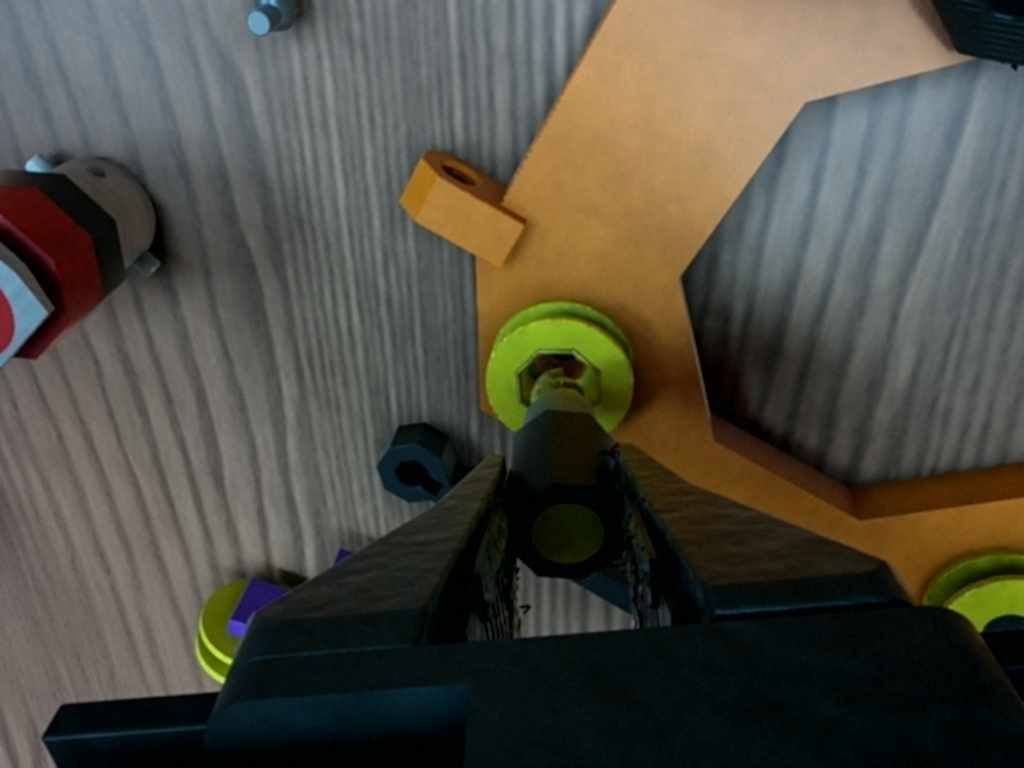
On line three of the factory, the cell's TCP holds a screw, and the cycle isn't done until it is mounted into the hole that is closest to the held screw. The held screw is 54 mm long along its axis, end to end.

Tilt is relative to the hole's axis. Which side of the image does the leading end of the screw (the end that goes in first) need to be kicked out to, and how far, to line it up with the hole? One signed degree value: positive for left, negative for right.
-6°

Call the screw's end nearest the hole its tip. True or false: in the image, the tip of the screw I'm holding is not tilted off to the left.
False

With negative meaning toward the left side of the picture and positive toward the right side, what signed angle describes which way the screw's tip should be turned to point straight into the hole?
+6°

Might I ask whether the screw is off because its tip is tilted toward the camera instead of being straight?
No

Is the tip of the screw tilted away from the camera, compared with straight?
Yes

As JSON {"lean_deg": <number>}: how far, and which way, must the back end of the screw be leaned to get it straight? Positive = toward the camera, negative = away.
{"lean_deg": -3}
